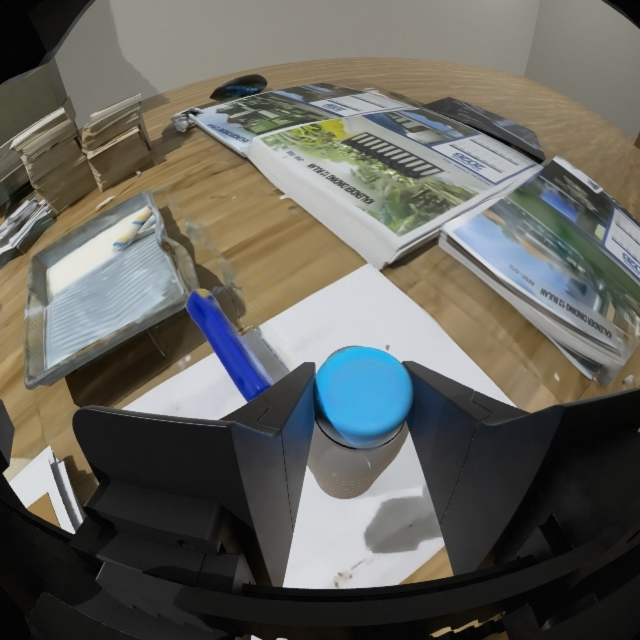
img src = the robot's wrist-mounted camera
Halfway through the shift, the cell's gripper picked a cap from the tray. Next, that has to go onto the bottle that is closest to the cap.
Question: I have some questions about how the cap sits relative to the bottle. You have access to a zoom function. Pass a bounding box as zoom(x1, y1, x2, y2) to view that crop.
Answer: zoom(210, 270, 480, 540)
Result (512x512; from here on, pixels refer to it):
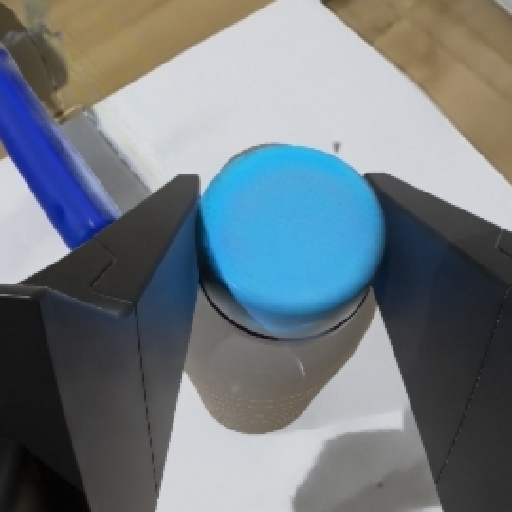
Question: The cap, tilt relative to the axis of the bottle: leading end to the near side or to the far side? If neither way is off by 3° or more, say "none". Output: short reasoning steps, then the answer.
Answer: Leading end at (283, 263)
10 mm back along its center line: (290, 238)
If it were straight, that would be at (289, 245)
The difference has a component of 6.8 px to the far side
At about 5.63 px/mm, that's 6.8 / 5.63 = 1.2 mm
Its top leans asin(1.2 / 10) = 7° that way, so its leading end points to the near side
=> Near side
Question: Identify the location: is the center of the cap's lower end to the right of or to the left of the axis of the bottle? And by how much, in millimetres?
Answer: 4.3 mm right
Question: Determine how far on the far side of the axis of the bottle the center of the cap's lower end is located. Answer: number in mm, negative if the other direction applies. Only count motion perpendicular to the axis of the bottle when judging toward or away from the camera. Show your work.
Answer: Leading end at (283, 263), bottle at (276, 199)
Gap along the axis ≈ 4.7 mm
Pushed straight on, it lands at (280, 270)
Its miss has a component of 68.2 px to the near side
Scale that way ≈ 4.83 px/mm
Offset = 68.2 / 4.83 = 14.1 mm
=> -14.1
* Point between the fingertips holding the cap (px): (270, 201)
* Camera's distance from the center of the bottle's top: 11.7 cm
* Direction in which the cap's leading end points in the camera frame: [0.00, 0.66, 0.75]
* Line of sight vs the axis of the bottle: 24°
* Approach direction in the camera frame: [0.01, 0.56, 0.83]
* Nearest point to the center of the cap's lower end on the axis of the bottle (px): (279, 189)
